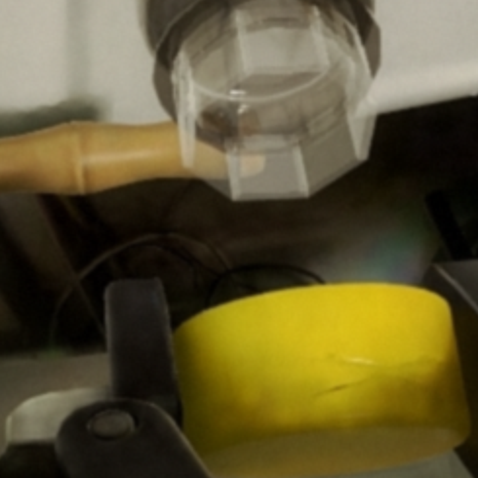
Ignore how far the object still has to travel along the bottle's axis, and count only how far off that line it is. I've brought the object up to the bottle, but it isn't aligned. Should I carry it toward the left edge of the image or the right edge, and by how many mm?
The right edge, 1 mm

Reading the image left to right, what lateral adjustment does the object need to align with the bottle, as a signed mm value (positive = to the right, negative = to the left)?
+1 mm

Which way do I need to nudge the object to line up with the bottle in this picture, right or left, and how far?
Right, 1 mm

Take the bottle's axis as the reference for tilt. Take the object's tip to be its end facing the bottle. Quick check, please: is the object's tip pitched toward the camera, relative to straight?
Yes

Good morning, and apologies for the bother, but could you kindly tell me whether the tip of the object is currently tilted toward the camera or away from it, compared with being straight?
Toward

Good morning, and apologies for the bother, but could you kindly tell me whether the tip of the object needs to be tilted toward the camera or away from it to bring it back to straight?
Away

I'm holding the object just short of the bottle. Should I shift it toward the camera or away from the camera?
I should shift it away from the camera.

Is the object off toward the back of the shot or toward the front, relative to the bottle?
Toward the front
